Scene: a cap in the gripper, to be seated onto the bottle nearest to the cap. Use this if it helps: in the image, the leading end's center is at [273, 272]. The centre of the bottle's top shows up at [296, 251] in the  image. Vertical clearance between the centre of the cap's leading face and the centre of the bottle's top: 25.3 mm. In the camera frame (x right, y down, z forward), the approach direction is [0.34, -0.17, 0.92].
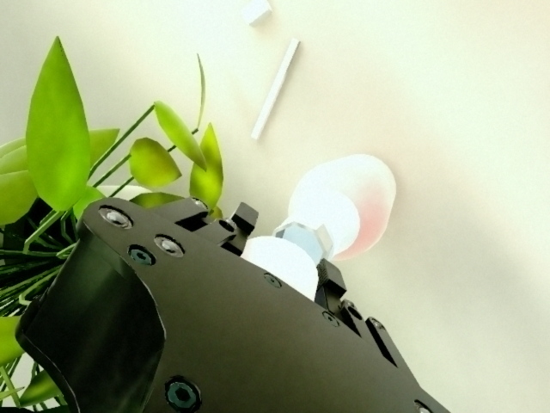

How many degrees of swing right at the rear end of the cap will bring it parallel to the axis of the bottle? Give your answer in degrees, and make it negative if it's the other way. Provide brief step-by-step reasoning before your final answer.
Leading end at [273, 272]
10 mm back along its center line: [266, 293]
If it were straight, that would be at [262, 283]
The difference has a component of 2.5 px right
At about 3.01 px/mm, that's 2.5 / 3.01 = 0.8 mm
Its rear end leans asin(0.8 / 10) = 5° that way, so its leading end points left
Answer: -5
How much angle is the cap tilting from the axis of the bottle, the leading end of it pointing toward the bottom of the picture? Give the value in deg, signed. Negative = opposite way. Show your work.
Leading end at [273, 272]
10 mm back along its center line: [266, 293]
If it were straight, that would be at [262, 283]
The difference has a component of 10.5 px toward the bottom of the picture
At about 3.02 px/mm, that's 10.5 / 3.02 = 3.5 mm
Its rear end leans asin(3.5 / 10) = 20° that way, so its leading end points toward the top of the picture
Answer: -20
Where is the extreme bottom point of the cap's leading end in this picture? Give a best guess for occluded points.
[277, 305]
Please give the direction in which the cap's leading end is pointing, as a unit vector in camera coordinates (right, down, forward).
[0.24, -0.51, 0.83]
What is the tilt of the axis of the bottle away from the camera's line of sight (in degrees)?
24
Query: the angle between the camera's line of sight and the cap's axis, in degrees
44
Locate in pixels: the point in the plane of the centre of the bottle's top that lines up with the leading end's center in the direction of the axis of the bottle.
[295, 251]
